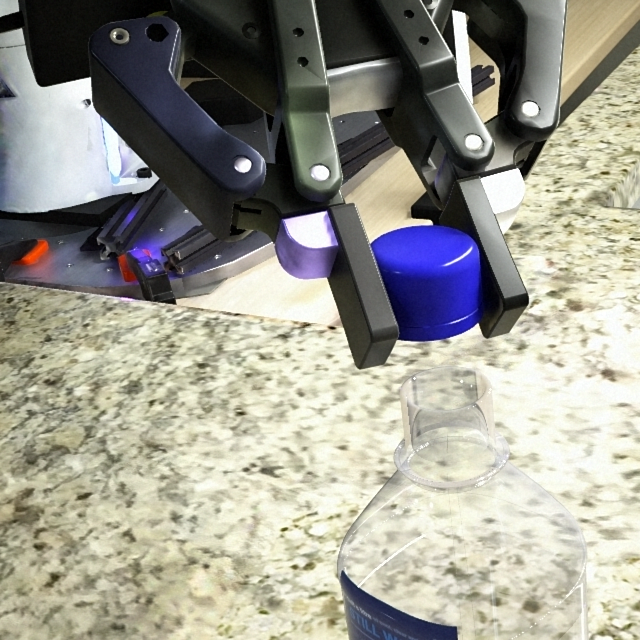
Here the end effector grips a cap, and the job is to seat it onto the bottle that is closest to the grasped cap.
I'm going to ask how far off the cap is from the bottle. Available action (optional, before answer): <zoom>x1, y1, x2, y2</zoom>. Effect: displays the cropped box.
<zoom>280, 200, 590, 510</zoom>
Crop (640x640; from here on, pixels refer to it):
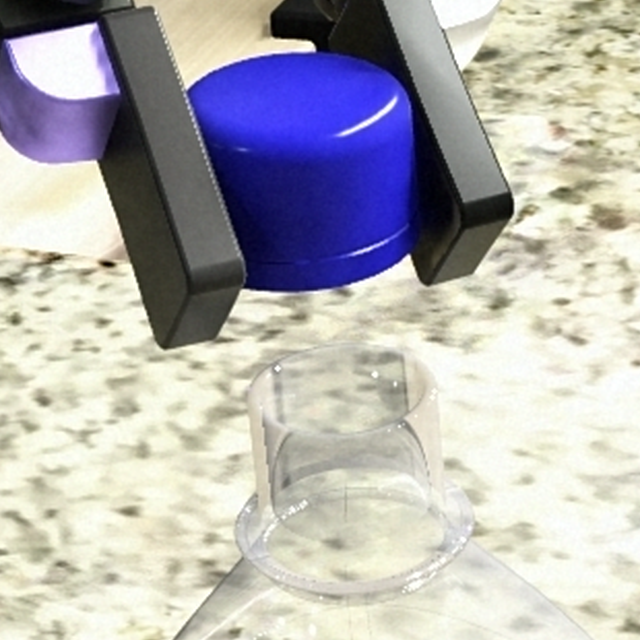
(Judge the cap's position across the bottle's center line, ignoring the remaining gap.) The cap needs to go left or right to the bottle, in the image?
Right
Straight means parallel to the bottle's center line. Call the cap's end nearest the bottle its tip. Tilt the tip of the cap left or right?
Right
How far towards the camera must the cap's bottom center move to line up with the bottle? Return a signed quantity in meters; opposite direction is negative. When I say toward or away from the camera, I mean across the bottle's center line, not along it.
-0.0103
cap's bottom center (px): (298, 237)
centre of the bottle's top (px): (341, 390)
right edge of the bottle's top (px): (438, 381)
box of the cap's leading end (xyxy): [178, 184, 420, 293]
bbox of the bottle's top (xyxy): [246, 342, 437, 441]
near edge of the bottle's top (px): (346, 441)
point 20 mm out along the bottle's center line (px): (329, 257)
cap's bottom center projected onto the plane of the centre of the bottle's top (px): (318, 433)
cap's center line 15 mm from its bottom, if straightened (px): (288, 127)
